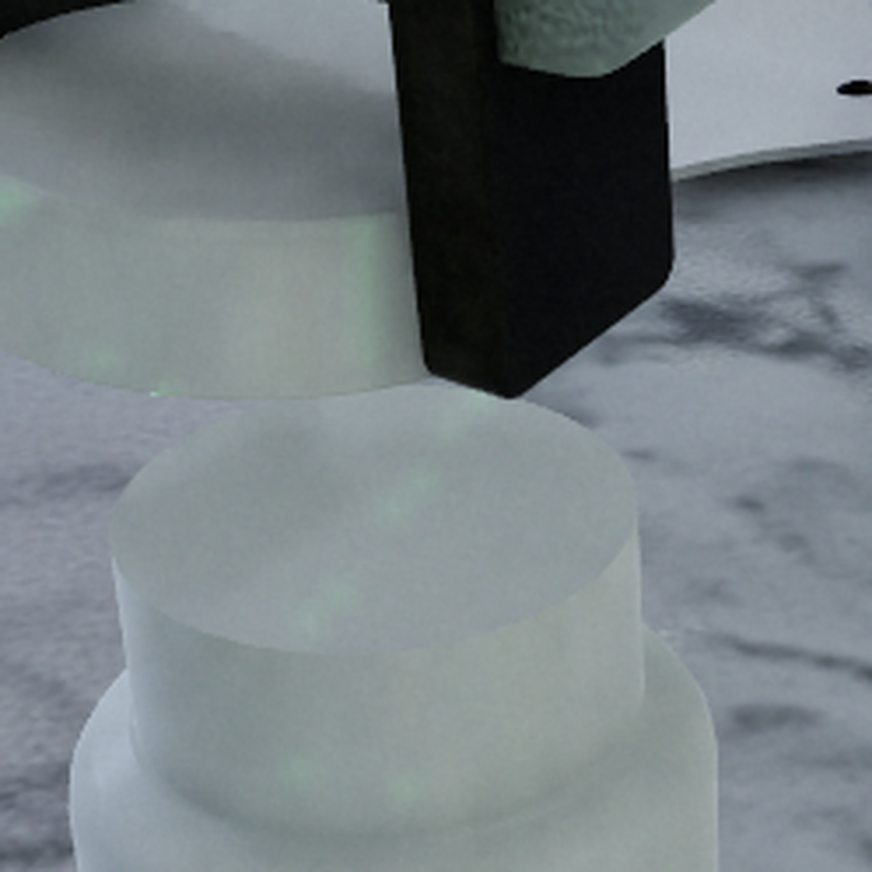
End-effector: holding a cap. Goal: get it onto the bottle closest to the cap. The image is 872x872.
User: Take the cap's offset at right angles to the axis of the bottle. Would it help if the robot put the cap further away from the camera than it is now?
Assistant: No
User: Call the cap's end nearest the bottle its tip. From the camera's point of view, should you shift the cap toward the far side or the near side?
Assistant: The near side
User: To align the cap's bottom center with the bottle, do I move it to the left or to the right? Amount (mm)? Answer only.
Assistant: right, 6.4 mm
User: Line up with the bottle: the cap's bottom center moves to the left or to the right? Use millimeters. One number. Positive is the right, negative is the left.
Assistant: +6.4
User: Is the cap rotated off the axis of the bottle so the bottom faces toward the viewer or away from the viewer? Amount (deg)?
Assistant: toward, 2°
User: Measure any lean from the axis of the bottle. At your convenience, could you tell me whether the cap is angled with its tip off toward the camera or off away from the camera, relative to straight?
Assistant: Toward
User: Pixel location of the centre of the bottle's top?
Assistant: [377, 508]
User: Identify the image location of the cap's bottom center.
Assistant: [268, 262]
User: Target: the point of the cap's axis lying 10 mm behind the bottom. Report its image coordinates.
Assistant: [264, 140]
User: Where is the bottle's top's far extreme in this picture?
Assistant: [363, 382]
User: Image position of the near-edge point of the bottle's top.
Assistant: [394, 652]
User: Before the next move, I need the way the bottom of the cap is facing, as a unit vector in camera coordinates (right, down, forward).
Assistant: [-0.09, 0.88, 0.46]
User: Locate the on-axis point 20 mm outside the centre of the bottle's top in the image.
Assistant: [358, 283]
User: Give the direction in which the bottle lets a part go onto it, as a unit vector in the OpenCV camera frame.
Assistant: [-0.05, 0.86, 0.51]
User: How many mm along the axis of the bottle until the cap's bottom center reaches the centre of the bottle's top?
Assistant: 20.3 mm
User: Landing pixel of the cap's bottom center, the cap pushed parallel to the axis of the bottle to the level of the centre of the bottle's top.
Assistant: [291, 489]
